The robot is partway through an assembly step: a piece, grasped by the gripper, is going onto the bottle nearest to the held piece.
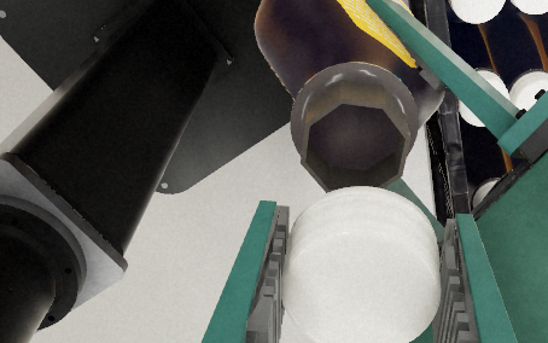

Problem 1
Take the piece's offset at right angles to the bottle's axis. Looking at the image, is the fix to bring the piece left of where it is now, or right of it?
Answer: The fix is to bring it left.
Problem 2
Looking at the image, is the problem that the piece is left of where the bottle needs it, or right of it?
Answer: It's right of it.
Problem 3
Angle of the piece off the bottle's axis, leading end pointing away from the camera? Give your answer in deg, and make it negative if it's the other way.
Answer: -1
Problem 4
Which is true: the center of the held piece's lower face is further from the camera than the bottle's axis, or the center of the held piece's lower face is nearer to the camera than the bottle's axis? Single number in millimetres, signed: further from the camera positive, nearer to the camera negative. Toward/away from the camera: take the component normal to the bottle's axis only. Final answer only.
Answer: 12.0
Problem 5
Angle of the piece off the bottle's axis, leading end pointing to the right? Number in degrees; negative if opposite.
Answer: 4
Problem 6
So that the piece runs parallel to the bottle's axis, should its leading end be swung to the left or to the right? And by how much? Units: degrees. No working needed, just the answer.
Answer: 4 degrees left
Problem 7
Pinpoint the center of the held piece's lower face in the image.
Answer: [362, 249]
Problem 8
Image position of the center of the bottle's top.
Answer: [354, 151]
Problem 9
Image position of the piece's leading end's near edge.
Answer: [358, 184]
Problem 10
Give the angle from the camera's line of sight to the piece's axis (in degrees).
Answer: 35
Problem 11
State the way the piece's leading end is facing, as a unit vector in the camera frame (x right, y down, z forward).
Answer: [0.07, -0.54, 0.84]
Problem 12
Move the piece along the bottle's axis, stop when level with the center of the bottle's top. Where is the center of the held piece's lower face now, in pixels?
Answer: [358, 188]
